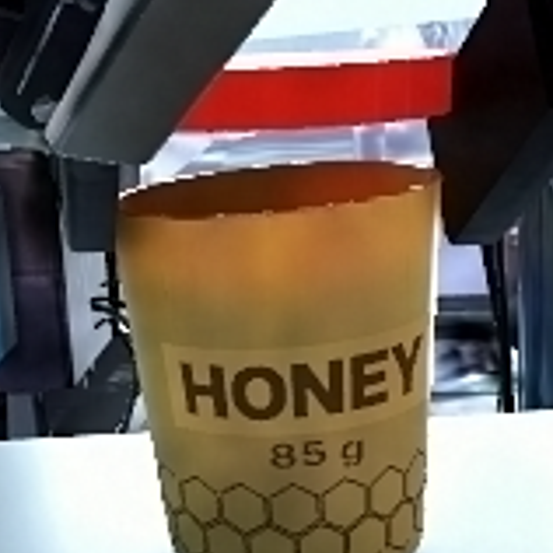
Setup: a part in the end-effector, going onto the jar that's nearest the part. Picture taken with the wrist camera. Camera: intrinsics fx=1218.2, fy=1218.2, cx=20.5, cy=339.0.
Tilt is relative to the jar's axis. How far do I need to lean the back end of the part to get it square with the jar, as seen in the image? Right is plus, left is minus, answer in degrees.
-3°
